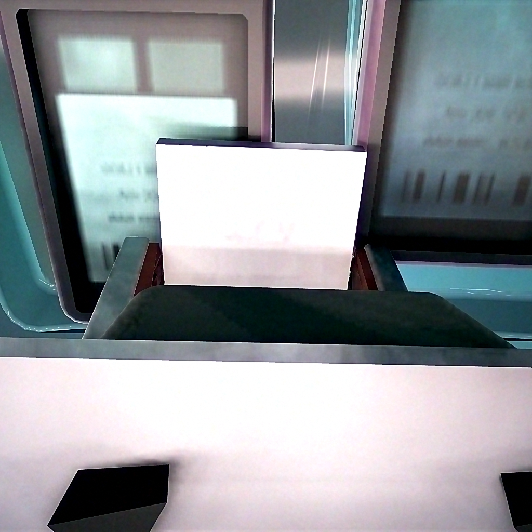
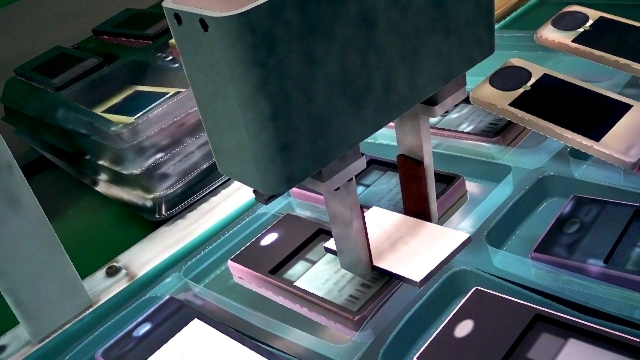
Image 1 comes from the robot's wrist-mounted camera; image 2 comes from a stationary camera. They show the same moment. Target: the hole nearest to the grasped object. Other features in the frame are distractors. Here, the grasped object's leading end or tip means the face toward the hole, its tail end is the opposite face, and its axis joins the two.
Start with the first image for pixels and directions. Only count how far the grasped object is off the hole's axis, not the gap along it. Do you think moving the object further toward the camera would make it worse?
No

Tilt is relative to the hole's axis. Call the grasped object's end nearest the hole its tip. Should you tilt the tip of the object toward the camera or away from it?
toward

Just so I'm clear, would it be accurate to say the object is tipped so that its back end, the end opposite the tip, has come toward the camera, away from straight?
Yes

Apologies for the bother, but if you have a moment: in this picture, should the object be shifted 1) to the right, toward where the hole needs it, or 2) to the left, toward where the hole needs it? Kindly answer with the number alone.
2

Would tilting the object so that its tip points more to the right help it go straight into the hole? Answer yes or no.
yes
